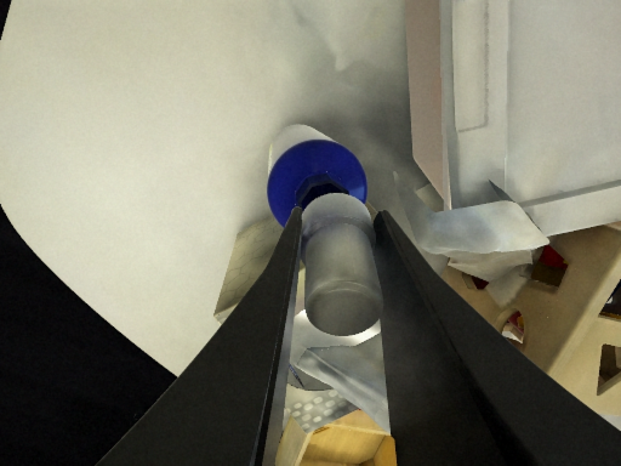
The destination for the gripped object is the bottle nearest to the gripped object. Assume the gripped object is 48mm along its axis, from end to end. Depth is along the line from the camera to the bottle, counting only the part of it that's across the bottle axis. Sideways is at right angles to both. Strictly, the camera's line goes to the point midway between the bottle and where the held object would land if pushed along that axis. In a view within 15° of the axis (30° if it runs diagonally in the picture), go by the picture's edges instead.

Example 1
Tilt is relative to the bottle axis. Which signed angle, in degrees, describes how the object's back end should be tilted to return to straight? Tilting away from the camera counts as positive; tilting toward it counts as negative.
-7°

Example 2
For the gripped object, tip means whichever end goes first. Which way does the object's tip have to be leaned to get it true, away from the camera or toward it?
Away

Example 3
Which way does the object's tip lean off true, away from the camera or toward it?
Toward

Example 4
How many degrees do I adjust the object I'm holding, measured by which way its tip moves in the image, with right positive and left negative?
-11°

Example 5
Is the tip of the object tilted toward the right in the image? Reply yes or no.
yes

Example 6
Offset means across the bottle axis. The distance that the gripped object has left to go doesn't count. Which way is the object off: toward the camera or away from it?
Away from the camera, 5.3 mm.
